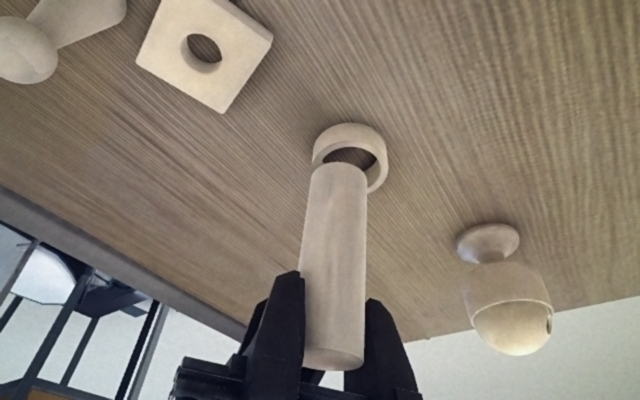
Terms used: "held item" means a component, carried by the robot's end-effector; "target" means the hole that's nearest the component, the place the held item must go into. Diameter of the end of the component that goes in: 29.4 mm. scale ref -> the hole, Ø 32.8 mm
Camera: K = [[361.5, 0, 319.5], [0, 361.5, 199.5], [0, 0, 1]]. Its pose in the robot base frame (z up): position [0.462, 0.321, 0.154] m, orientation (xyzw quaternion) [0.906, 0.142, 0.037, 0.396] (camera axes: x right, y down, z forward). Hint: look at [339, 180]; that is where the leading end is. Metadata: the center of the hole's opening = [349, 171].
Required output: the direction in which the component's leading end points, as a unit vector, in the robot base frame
[0.02, 0.10, -0.99]
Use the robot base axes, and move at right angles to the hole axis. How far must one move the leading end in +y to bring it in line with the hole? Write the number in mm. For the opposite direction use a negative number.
2.1
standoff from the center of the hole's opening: 6.7 mm
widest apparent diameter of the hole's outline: 61 px
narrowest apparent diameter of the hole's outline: 45 px
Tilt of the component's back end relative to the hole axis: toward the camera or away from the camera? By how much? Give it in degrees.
5° away
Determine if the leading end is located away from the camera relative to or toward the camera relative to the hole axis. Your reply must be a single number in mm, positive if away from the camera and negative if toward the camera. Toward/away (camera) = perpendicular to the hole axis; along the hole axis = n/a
0.2
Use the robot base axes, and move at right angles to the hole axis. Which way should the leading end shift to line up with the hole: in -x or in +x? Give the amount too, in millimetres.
5.2 mm +x
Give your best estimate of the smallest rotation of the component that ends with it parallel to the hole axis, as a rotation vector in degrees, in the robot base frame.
[-6, 1, 0]
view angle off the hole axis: 42°
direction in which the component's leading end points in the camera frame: [0.09, -0.78, 0.61]
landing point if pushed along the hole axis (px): [339, 171]
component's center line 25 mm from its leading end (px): [335, 219]
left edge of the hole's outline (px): [319, 171]
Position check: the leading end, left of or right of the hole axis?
left
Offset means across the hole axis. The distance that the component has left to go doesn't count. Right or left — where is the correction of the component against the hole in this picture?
Right
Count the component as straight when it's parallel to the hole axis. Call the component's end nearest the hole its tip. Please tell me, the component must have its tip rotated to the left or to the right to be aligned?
To the left.
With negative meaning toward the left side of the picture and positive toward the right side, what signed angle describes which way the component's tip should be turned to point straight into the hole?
-3°
